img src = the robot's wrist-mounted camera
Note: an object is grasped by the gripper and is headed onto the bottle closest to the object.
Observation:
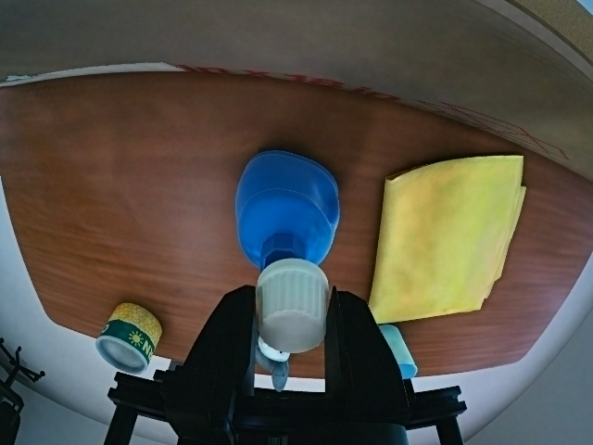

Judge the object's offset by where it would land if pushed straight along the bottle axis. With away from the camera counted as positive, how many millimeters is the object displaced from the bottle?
-5 mm
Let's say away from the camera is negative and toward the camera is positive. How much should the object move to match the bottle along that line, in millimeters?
-5 mm
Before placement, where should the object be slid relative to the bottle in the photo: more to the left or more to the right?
It should be slid more to the left.
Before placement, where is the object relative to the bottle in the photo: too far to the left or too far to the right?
It's too far to the right.
